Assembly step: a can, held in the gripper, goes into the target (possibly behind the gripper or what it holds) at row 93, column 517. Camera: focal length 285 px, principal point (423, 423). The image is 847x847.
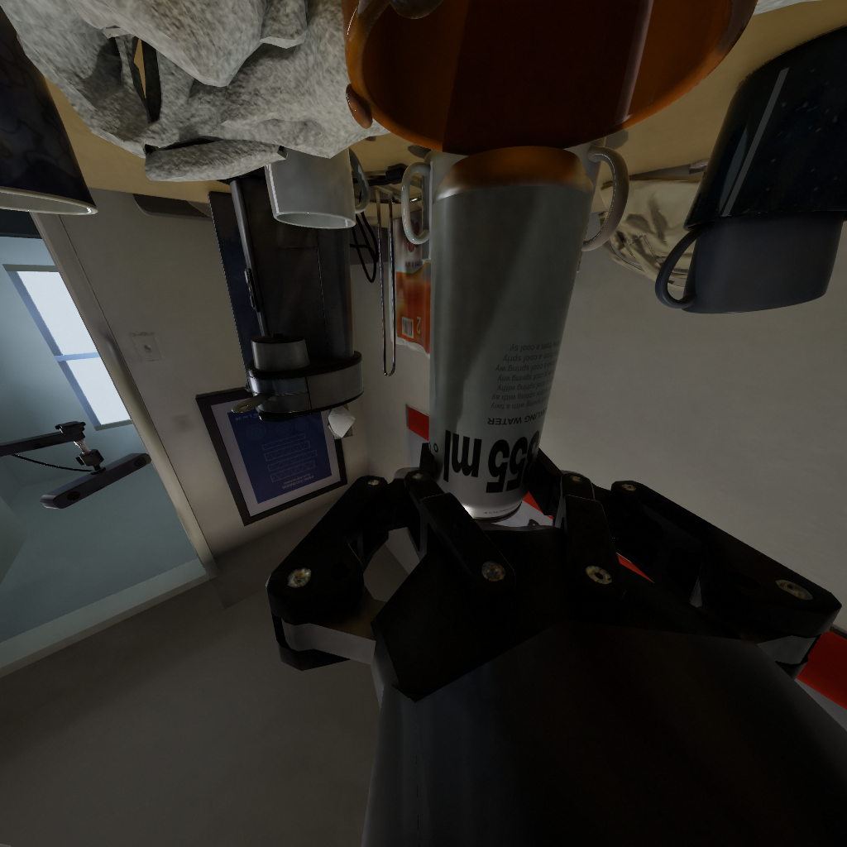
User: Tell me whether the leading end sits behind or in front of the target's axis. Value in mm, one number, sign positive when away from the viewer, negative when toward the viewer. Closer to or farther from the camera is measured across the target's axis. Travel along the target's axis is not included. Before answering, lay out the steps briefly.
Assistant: Leading end at (511, 169), target at (517, 93)
Gap along the axis ≈ 6.8 mm
Pushed straight in, it lands at (514, 144)
Its miss has a component of 50.6 px away from the viewer
Scale that way ≈ 1.61 px/mm
Offset = 50.6 / 1.61 = 31.4 mm
=> 31.4

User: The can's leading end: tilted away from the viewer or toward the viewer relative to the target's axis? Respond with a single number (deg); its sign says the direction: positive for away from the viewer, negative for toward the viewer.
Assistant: -1

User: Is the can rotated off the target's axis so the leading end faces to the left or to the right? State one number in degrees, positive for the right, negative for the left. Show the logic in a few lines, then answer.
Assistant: Leading end at (511, 169)
50 mm back along its center line: (495, 315)
If it were straight, that would be at (494, 315)
The difference has a component of 1.0 px to the right
At about 2.3 px/mm, that's 1.0 / 2.3 = 0.4 mm
Its tail end leans asin(0.4 / 50) = 0° that way
=> 0
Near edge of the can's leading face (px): (514, 142)
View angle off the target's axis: 68°
